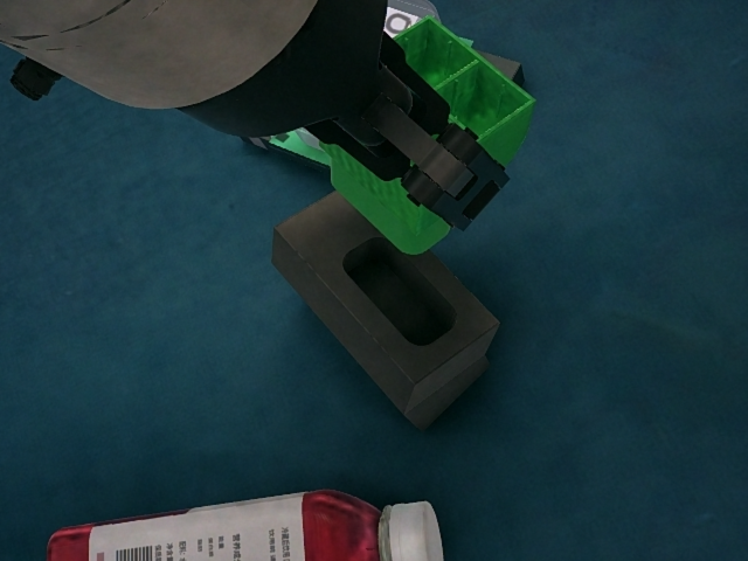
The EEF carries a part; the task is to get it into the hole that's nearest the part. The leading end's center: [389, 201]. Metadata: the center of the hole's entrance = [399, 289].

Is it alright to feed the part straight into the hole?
No. Swing the part's back end 5° right, pivoting on its leading end. Shift the part 14.2 mm right and 20.1 mm to the near side. Then push it straight in.
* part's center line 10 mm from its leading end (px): [390, 188]
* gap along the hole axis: 37.1 mm
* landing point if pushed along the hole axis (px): [379, 247]
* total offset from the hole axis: 24.6 mm
